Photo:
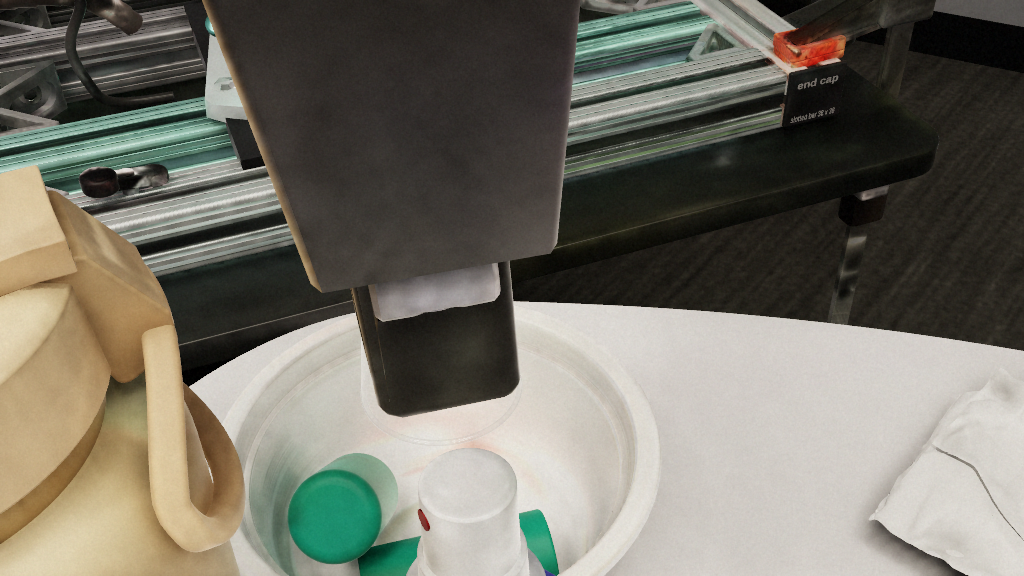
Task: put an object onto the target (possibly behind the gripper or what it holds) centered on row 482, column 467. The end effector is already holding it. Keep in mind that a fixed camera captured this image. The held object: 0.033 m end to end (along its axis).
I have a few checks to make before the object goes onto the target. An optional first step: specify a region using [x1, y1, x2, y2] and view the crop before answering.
[270, 236, 610, 576]
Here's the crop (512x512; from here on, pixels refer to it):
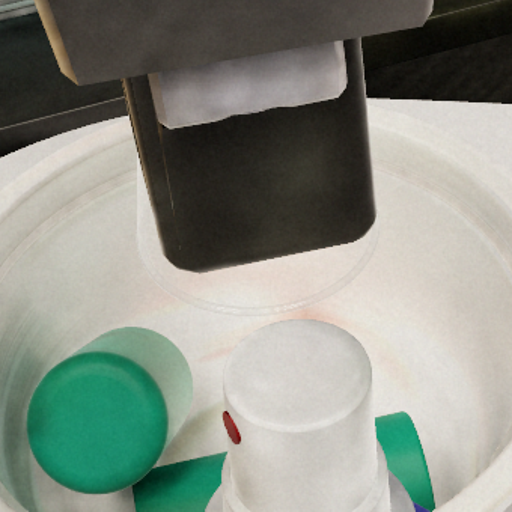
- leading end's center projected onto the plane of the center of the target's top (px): (269, 335)
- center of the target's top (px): (297, 370)
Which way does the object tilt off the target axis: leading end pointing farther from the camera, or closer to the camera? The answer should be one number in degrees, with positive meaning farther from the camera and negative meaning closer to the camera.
-0.8
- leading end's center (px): (258, 229)
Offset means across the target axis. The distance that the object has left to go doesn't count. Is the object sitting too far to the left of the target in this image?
Yes
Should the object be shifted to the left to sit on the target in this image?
No
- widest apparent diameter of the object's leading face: 244 px
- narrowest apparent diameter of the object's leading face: 166 px
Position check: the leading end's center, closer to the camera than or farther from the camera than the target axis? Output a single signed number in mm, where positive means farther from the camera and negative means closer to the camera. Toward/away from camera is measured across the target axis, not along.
+6.0
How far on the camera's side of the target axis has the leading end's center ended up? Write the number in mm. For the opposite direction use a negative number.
-6.0
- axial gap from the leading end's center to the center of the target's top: 17.5 mm
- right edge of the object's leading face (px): (379, 219)
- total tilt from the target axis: 1.1°
